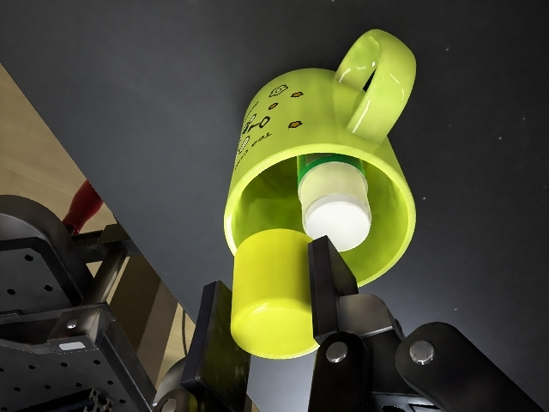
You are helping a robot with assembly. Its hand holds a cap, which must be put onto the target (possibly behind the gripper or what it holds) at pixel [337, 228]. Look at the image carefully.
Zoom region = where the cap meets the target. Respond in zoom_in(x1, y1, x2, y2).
zoom_in(140, 50, 480, 390)
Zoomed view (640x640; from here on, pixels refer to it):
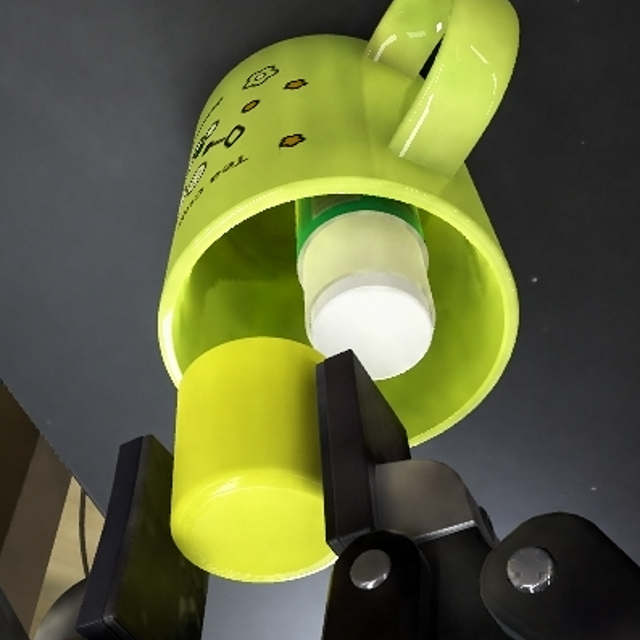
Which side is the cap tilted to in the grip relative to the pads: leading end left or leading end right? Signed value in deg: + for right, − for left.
0
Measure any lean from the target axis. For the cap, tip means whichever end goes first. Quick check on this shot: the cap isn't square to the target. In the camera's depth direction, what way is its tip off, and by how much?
Toward the camera, 5°
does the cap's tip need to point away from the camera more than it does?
yes
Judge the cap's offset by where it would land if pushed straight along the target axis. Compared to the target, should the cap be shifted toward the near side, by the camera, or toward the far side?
Toward the far side, 3.3 mm.
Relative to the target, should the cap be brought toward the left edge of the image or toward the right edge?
It should be brought toward the right edge.
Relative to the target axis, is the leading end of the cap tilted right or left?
Left
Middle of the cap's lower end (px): (261, 396)
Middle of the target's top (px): (372, 337)
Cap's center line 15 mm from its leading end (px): (263, 461)
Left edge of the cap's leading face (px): (178, 402)
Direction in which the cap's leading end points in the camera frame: [-0.02, -0.66, 0.75]
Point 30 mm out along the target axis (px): (387, 445)
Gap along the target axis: 19.4 mm
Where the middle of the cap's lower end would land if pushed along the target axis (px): (262, 330)
